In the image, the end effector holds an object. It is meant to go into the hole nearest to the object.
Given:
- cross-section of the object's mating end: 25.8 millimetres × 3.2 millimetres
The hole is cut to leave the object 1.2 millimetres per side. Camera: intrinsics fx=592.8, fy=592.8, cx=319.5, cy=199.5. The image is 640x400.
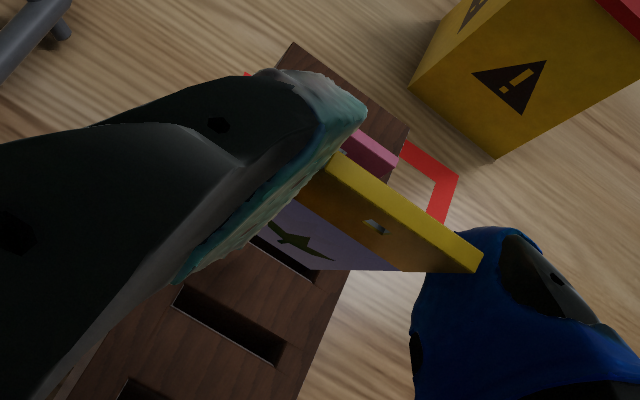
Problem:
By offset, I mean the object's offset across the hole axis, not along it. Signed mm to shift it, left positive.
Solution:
-0.7 mm

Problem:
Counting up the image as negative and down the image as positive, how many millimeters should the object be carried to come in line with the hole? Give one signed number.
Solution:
+0.7 mm

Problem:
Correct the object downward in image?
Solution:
Yes

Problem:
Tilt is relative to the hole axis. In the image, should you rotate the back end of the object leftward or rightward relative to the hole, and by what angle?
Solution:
Rightward, 7.8°

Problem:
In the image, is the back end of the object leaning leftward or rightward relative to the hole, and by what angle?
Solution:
Leftward, 7.8°

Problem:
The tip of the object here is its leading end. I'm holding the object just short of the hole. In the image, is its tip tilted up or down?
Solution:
Up
